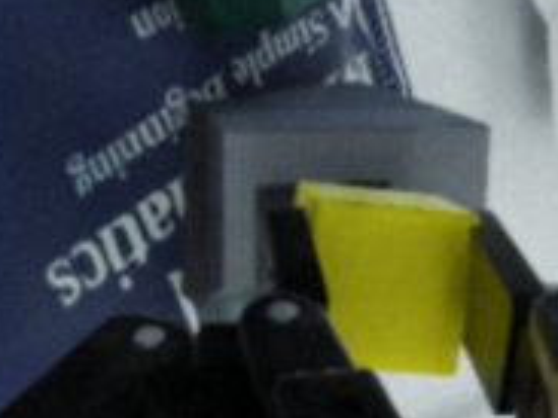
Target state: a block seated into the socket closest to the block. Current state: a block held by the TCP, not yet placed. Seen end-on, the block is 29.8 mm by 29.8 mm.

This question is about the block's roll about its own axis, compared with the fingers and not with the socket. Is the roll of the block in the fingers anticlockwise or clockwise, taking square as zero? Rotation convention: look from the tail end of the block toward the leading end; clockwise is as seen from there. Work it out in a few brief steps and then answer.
Across its leading end, its midline runs from [350, 329] to [369, 187]
Square in the fingers, that would run from [359, 330] to [360, 187]
So it's rolled about 7° clockwise
Final answer: clockwise

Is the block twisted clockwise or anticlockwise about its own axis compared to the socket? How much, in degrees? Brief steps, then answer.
Across its leading end, its midline runs from [350, 329] to [369, 187]
Matched to the socket, that would run from [359, 329] to [360, 187]
So it's rolled about 7° clockwise
Final answer: 7° clockwise

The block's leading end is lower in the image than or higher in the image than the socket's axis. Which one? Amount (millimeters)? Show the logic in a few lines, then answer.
Leading end at [360, 259], socket at [322, 250]
Gap along the axis ≈ 19.0 mm
Pushed straight in, it lands at [338, 235]
Its miss has a component of 13.7 px toward the top of the picture
Scale that way ≈ 4.31 px/mm
Offset = 13.7 / 4.31 = 3.2 mm
Final answer: 3.2 mm higher

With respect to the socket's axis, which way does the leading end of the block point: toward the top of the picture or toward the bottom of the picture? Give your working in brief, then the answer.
Leading end at [360, 259]
20 mm back along its center line: [378, 279]
If it were straight, that would be at [387, 289]
The difference has a component of 10.5 px toward the top of the picture
At about 5.15 px/mm, that's 10.5 / 5.15 = 2.0 mm
Its tail end leans asin(2.0 / 20) = 6° that way, so its leading end points toward the bottom of the picture
Final answer: down

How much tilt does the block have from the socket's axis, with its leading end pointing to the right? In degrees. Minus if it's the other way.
5

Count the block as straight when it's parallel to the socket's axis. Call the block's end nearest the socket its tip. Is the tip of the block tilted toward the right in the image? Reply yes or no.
yes

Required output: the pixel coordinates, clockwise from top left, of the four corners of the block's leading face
[296, 179], [439, 195], [419, 335], [279, 323]

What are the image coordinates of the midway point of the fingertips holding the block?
[376, 256]

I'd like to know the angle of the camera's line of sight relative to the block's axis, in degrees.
15

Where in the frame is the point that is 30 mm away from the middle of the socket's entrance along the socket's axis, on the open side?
[356, 292]

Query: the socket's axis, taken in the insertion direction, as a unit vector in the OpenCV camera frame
[-0.17, -0.23, 0.96]

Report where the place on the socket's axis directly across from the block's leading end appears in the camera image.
[343, 275]
